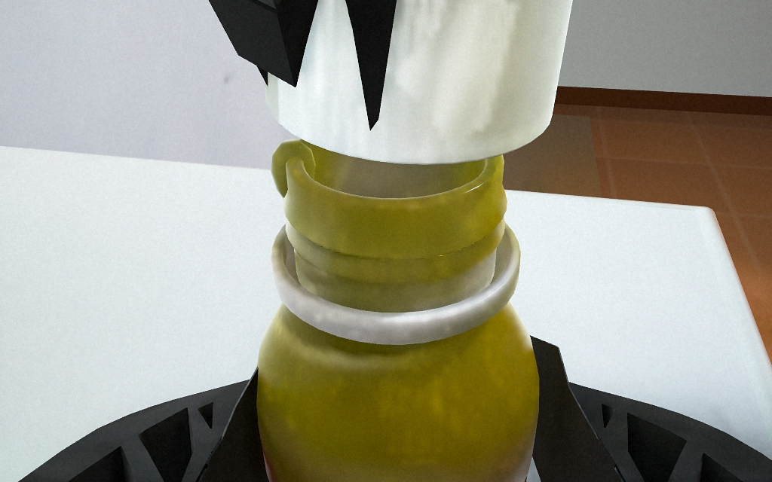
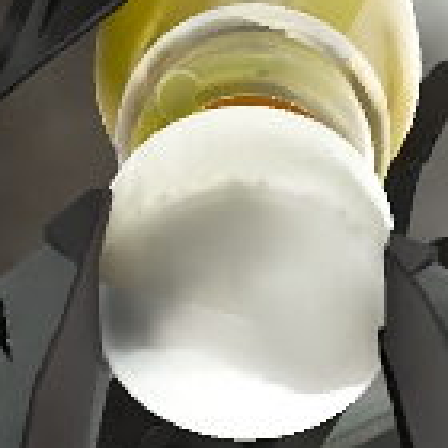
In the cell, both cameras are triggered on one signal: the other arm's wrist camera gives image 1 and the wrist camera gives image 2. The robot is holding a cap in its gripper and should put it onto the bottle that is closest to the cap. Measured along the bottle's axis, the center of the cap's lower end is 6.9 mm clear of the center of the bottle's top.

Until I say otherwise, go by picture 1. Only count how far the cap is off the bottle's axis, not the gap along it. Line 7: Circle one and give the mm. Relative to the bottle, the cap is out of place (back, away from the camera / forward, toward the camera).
Forward, toward the camera, 1.8 mm
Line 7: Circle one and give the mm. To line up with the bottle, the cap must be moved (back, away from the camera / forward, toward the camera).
Back, away from the camera, 1.8 mm
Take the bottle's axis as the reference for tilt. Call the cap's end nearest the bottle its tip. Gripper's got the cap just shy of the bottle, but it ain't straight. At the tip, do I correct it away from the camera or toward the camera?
Toward
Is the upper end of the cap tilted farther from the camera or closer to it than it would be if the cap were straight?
closer
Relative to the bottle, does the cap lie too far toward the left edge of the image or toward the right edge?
It lies too far toward the right edge.
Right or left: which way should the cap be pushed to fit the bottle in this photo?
It should be pushed to the left.
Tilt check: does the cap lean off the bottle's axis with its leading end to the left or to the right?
left
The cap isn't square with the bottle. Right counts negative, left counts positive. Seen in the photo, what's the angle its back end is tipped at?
-3°
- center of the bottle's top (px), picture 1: (386, 149)
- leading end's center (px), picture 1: (408, 99)
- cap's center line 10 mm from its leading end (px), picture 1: (414, 8)
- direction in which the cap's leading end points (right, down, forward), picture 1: [-0.04, 0.83, 0.56]
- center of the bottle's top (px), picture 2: (245, 185)
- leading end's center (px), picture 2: (246, 237)
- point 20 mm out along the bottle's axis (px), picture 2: (240, 265)
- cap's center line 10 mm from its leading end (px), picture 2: (246, 284)
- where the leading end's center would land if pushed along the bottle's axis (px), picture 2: (248, 211)
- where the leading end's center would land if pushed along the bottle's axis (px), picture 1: (408, 155)
